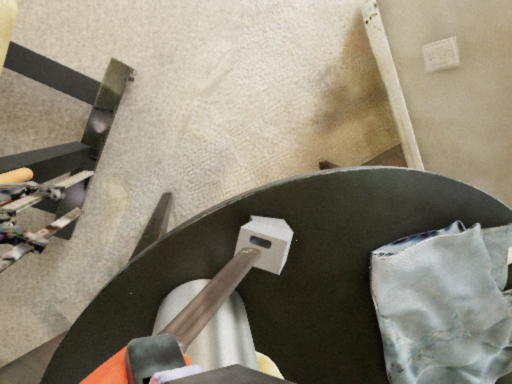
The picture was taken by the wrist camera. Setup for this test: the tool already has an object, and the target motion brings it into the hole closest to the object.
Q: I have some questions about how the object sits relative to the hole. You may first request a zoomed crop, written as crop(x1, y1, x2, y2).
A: crop(200, 210, 300, 310)
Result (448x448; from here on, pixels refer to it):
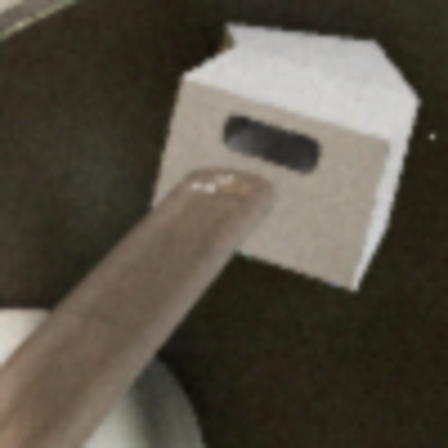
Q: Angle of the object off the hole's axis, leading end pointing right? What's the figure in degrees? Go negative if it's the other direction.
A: -1
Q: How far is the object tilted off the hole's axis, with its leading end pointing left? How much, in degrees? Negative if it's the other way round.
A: +1
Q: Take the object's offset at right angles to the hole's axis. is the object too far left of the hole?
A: yes
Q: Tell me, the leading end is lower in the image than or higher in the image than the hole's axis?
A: Lower
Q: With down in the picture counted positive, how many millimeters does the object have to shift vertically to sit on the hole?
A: -9 mm
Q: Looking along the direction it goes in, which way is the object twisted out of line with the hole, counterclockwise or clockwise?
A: It's twisted 8° counterclockwise out of line.
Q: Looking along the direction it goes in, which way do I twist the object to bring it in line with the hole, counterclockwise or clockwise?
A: Twist it 8° clockwise.
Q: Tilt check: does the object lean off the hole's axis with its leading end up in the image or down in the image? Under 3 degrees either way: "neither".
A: neither
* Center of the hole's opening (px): [270, 143]
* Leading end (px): [240, 180]
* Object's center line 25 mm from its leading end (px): [211, 211]
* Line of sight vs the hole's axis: 19 degrees
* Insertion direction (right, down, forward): [0.26, -0.05, 0.96]
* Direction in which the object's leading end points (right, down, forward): [0.25, -0.07, 0.97]
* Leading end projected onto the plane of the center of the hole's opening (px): [242, 178]
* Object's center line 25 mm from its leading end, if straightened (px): [210, 209]
